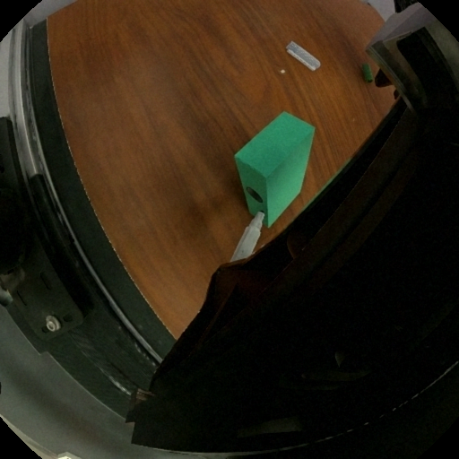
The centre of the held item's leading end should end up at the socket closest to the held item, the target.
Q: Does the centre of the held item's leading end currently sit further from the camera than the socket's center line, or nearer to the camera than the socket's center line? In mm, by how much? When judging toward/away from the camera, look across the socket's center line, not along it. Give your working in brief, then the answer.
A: Leading end at [262, 210], socket at [254, 194]
Gap along the axis ≈ 2.4 mm
Pushed straight in, it lands at [264, 208]
Its miss has a component of 2.6 px further from the camera
Scale that way ≈ 0.43 px/mm
Offset = 2.6 / 0.43 = 6.0 mm
Answer: further, 6.0 mm

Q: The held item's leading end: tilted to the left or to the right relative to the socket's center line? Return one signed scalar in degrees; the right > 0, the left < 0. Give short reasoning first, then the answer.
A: Leading end at [262, 210]
30 mm back along its center line: [243, 251]
If it were straight, that would be at [231, 244]
The difference has a component of 12.9 px to the right
At about 1.59 px/mm, that's 12.9 / 1.59 = 8.1 mm
Its rear end leans asin(8.1 / 30) = 16° that way, so its leading end points to the left
Answer: -16

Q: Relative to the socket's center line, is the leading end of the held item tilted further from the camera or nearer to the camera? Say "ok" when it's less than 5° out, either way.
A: further

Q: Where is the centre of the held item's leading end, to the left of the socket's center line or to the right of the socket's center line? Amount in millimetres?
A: right, 10.7 mm

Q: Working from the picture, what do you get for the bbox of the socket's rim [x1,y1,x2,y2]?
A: [247, 187, 261, 201]

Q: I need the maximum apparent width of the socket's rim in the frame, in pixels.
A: 20 px

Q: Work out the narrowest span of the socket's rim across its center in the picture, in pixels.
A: 6 px

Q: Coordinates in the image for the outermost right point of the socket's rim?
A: [261, 201]

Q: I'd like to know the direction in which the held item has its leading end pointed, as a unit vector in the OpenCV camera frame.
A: [0.43, -0.85, 0.29]

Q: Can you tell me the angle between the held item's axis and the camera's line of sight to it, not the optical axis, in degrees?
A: 64°

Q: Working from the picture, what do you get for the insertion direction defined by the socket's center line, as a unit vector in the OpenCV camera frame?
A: [0.68, -0.73, 0.09]
